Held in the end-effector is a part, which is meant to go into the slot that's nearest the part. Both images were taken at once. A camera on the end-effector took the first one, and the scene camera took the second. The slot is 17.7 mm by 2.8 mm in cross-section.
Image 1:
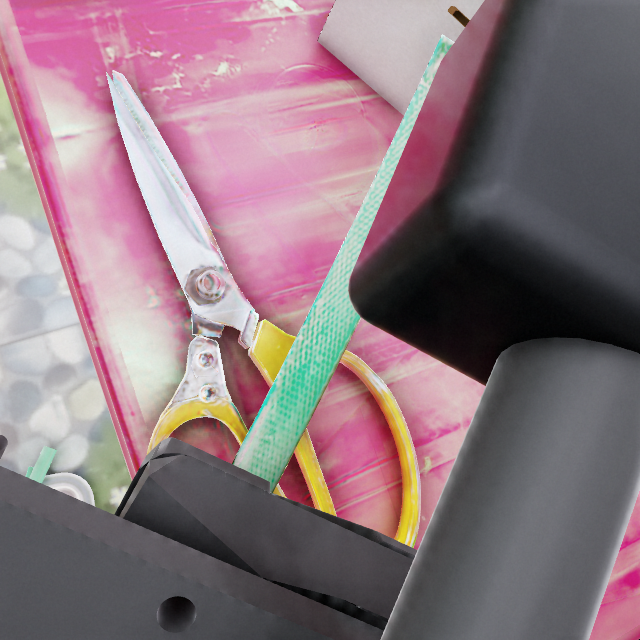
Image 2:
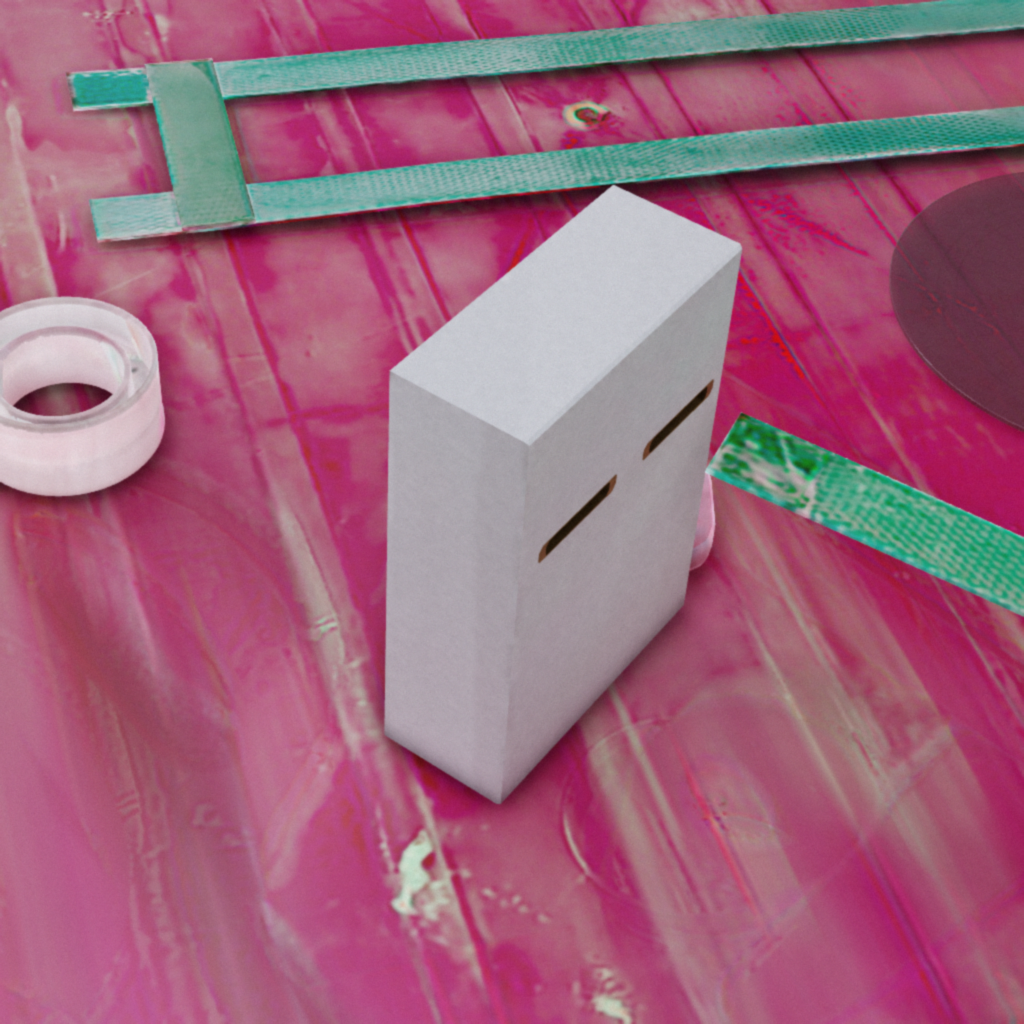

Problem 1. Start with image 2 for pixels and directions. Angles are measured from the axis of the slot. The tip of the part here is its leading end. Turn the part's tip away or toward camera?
away
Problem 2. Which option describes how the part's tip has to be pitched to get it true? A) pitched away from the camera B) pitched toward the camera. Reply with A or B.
A
